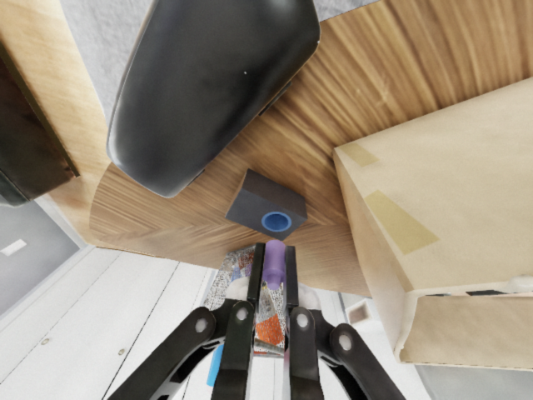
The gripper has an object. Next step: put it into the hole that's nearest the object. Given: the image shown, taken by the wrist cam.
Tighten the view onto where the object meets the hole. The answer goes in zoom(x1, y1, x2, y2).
zoom(190, 190, 330, 330)
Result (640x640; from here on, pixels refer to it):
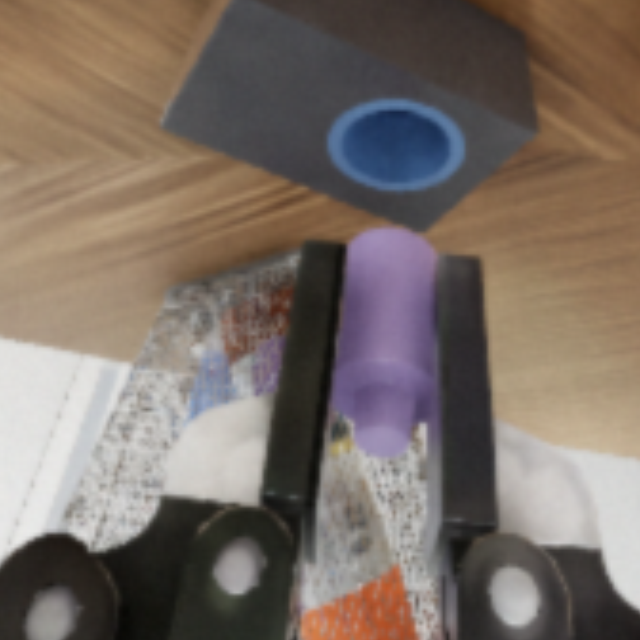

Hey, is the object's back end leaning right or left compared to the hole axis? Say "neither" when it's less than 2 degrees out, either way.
neither

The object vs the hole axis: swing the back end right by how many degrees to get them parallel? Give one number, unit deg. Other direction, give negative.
0

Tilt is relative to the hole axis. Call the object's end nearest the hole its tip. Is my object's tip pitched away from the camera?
Yes.

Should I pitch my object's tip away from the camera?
No.
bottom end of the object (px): [391, 259]
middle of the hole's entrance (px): [395, 148]
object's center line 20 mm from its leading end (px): [385, 359]
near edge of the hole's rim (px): [397, 109]
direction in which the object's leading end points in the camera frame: [0.09, -0.52, 0.85]
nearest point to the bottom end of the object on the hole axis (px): [391, 253]
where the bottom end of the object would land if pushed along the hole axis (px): [395, 154]
